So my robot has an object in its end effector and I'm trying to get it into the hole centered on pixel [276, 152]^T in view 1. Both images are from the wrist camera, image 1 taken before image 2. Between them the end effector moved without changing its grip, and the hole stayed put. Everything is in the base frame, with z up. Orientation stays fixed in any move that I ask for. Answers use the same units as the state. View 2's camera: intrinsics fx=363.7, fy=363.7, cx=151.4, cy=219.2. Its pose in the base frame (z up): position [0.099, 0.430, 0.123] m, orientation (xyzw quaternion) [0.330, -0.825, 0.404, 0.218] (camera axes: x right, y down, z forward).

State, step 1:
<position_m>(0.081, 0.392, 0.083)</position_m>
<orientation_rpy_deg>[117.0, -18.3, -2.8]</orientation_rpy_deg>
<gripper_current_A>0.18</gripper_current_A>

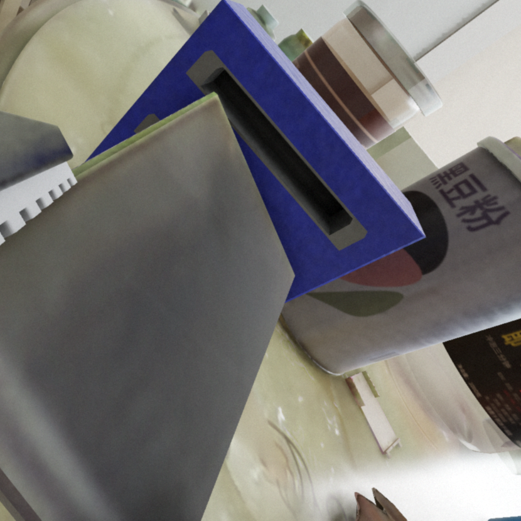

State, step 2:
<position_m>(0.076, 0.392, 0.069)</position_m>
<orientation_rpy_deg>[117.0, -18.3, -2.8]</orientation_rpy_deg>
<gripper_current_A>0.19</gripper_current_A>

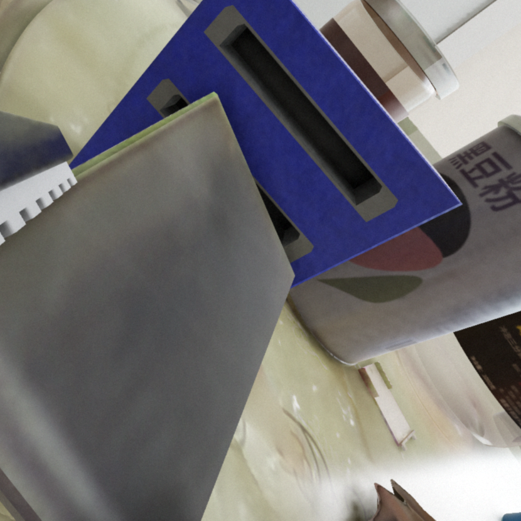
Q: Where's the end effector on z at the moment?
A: 0.069 m
